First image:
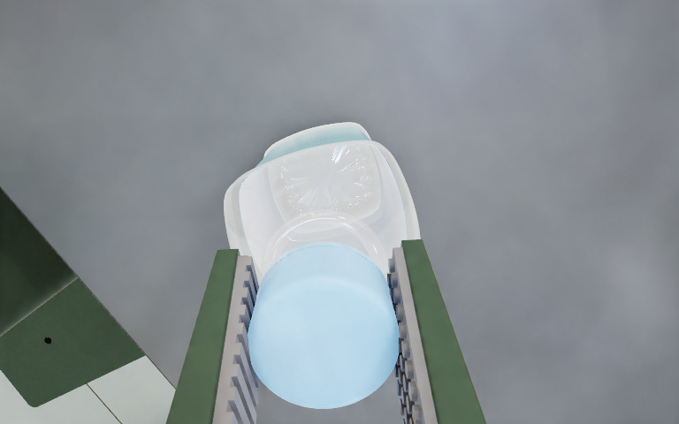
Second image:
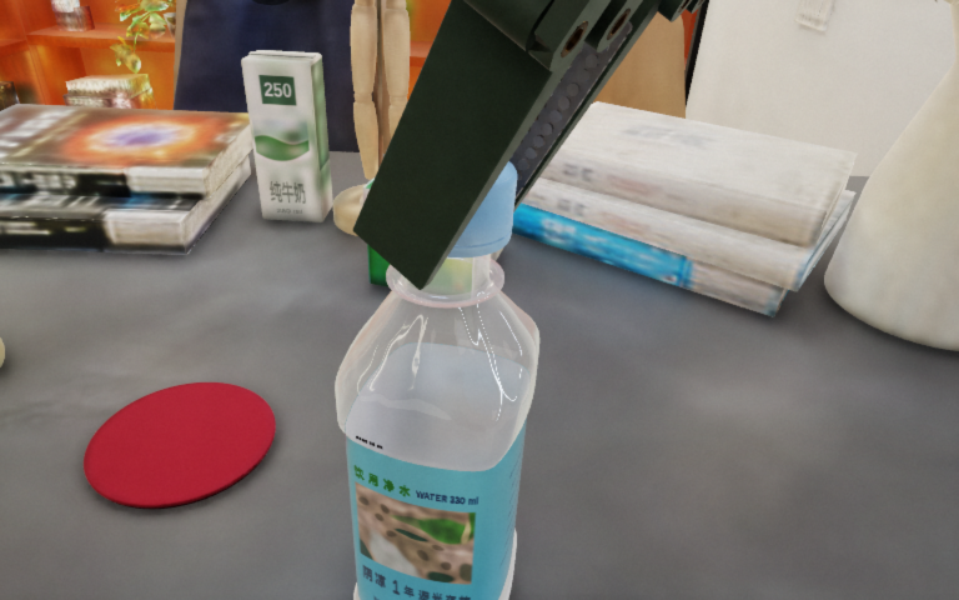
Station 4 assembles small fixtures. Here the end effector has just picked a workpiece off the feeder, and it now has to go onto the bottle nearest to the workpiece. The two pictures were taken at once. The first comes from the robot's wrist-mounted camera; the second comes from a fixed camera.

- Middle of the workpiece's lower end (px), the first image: [324, 302]
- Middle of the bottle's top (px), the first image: [324, 271]
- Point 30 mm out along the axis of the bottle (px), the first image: [324, 327]
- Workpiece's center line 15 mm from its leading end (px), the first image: [324, 337]
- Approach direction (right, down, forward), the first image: [-0.03, -0.25, 0.97]
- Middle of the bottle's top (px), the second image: [445, 272]
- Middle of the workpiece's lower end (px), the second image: [453, 230]
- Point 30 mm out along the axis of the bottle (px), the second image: [447, 171]
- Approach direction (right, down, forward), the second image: [-0.05, 0.85, 0.52]
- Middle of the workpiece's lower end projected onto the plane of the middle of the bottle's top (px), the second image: [452, 275]
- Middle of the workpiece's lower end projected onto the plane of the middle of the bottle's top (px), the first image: [324, 279]
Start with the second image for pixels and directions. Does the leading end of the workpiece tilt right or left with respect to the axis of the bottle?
Left
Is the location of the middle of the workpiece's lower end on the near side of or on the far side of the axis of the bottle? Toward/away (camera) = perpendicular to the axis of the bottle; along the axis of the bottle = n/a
Near side
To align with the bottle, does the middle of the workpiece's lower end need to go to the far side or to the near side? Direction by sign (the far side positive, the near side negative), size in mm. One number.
1.4
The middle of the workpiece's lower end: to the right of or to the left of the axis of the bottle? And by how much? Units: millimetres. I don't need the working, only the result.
Right, 1.9 mm
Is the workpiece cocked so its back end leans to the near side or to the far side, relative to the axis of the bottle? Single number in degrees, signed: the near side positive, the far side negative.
1
